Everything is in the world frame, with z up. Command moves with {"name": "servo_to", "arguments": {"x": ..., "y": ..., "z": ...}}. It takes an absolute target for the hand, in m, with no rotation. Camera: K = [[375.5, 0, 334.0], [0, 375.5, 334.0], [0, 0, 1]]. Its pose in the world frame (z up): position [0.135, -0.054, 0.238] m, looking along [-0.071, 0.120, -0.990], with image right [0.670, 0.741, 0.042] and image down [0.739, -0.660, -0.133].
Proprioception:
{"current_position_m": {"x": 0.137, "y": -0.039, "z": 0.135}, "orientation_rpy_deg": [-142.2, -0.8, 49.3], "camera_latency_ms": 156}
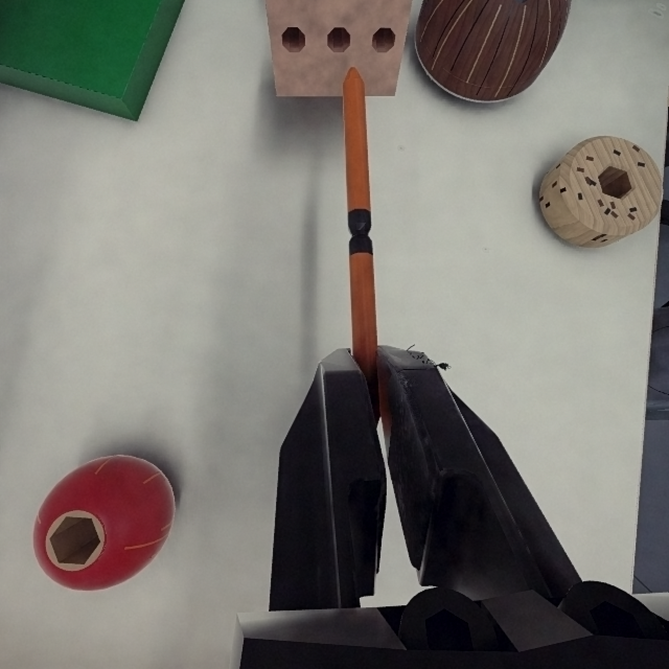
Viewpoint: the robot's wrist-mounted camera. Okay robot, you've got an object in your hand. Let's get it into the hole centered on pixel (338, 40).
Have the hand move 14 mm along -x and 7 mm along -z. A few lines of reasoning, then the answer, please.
Now at {"x": 0.137, "y": -0.039, "z": 0.135}
Move by {"x": -0.014, "y": 0.000, "z": -0.007}
x: 0.137 - 0.014 = 0.123
y: -0.039 + 0.000 = -0.039
z: 0.135 - 0.007 = 0.128
Answer: {"name": "servo_to", "arguments": {"x": 0.123, "y": -0.039, "z": 0.128}}
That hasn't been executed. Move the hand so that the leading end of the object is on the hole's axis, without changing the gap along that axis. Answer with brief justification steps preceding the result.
Now at {"x": 0.137, "y": -0.039, "z": 0.135}
Move by {"x": -0.001, "y": -0.003, "z": -0.005}
x: 0.137 - 0.001 = 0.136
y: -0.039 - 0.003 = -0.042
z: 0.135 - 0.005 = 0.130
Answer: {"name": "servo_to", "arguments": {"x": 0.136, "y": -0.042, "z": 0.130}}
